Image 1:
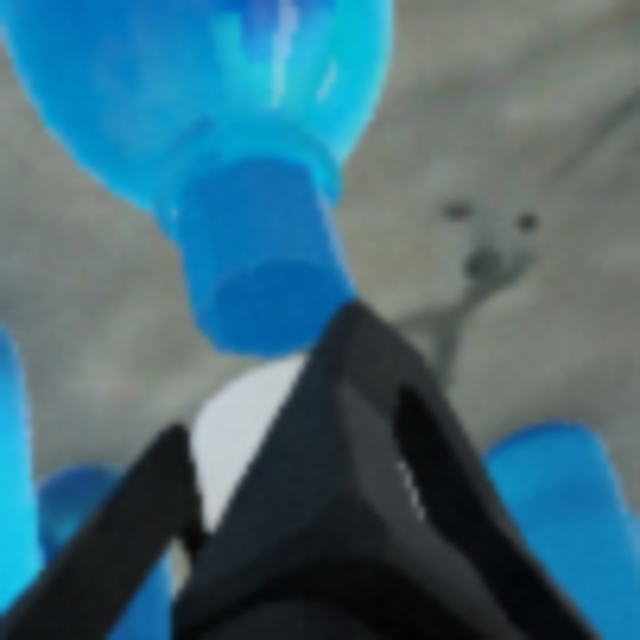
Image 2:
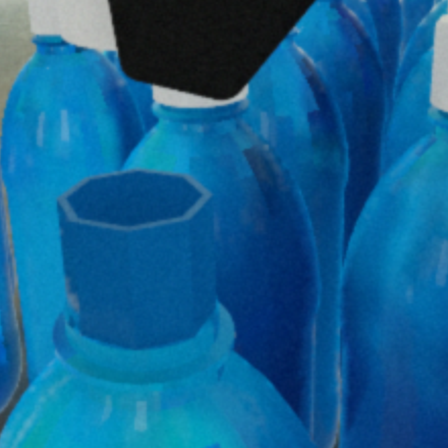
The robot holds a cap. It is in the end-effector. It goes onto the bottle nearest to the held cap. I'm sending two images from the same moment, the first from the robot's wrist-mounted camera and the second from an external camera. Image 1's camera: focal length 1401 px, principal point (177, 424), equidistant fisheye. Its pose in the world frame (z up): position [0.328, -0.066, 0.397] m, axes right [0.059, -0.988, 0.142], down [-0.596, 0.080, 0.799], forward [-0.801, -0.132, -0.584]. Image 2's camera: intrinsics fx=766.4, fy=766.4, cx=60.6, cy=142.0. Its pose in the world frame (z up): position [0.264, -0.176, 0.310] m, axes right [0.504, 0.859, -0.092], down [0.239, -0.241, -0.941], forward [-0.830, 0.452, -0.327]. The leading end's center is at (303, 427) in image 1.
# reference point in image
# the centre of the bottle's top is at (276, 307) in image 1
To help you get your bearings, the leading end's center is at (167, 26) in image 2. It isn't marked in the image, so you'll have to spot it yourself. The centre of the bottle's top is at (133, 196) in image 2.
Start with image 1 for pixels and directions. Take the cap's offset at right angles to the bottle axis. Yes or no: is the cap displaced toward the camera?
Yes

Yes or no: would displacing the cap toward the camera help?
No

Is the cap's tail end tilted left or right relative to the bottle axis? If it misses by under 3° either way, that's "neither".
neither

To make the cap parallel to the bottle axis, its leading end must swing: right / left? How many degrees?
0°

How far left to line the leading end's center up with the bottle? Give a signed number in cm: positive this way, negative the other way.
0.0

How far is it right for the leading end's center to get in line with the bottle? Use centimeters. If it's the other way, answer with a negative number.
0.0

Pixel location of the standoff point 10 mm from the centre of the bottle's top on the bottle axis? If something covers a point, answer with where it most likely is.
(288, 357)

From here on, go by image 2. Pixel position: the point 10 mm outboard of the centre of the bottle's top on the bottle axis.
(129, 139)

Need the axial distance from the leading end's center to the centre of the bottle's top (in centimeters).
2.9 cm

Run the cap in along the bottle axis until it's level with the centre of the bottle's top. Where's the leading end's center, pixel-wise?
(175, 207)

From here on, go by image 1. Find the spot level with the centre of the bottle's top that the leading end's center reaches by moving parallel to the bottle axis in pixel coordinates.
(265, 273)
